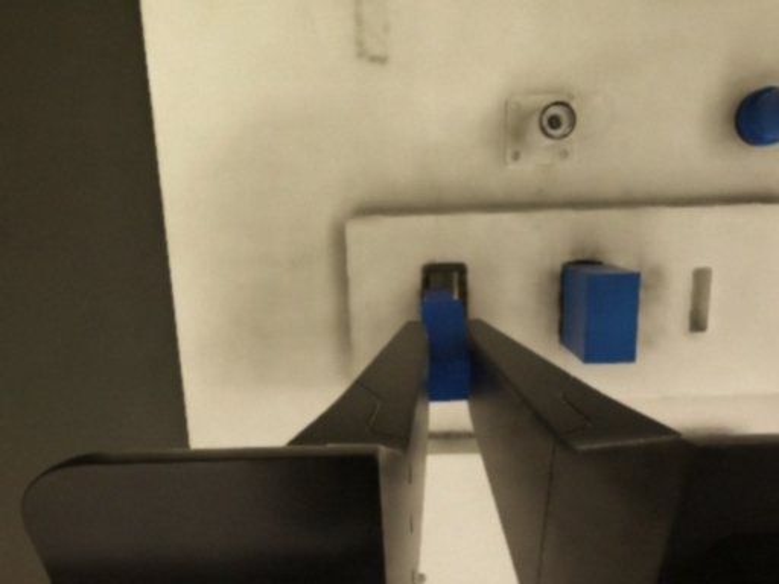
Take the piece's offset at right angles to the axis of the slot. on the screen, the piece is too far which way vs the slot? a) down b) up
a
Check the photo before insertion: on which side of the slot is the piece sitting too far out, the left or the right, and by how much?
The left, 2.0 mm
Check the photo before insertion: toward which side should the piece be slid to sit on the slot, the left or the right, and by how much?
The right, 2.0 mm
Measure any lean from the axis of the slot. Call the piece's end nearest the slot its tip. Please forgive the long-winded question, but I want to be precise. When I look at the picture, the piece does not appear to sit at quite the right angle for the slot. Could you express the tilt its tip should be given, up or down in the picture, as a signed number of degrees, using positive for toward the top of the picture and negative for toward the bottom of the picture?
-14°
